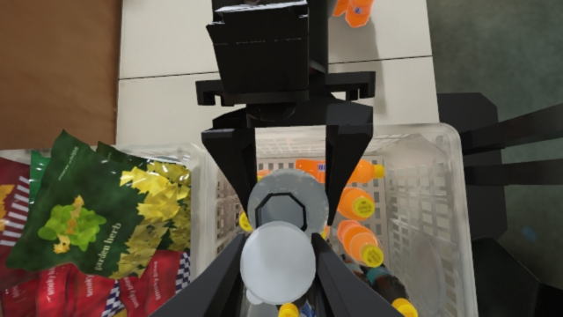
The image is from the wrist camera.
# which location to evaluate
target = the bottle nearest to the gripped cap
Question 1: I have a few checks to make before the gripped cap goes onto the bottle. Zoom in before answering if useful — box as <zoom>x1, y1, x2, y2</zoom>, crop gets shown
<zoom>160, 107, 370, 317</zoom>
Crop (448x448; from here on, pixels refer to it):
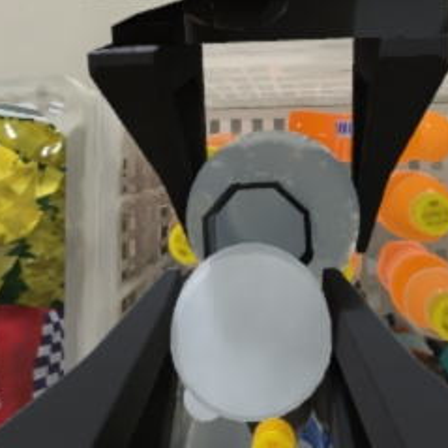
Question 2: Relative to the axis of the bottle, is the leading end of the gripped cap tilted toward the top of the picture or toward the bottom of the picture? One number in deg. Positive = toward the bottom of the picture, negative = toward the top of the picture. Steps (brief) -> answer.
Leading end at [251, 317]
10 mm back along its center line: [251, 334]
If it were straight, that would be at [246, 333]
The difference has a component of 0.7 px toward the bottom of the picture
At about 5.7 px/mm, that's 0.7 / 5.7 = 0.1 mm
Its tail end leans asin(0.1 / 10) = 1° that way, so its leading end points toward the top of the picture
Answer: -1
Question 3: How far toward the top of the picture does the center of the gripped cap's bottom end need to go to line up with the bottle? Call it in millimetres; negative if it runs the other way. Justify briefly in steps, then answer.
Leading end at [251, 317], bottle at [256, 237]
Gap along the axis ≈ 3.9 mm
Pushed straight on, it lands at [253, 311]
Its miss has a component of 73.8 px toward the bottom of the picture
Scale that way ≈ 4.88 px/mm
Offset = 73.8 / 4.88 = 15.1 mm
Answer: 15.1
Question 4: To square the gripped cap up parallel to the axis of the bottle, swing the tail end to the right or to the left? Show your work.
Leading end at [251, 317]
10 mm back along its center line: [251, 334]
If it were straight, that would be at [246, 333]
The difference has a component of 5.2 px to the right
At about 5.43 px/mm, that's 5.2 / 5.43 = 1.0 mm
Its tail end leans asin(1.0 / 10) = 6° that way, so its leading end points to the left
Answer: Left
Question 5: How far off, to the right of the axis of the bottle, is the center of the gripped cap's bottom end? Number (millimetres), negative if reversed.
-0.6
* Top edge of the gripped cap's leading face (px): [251, 241]
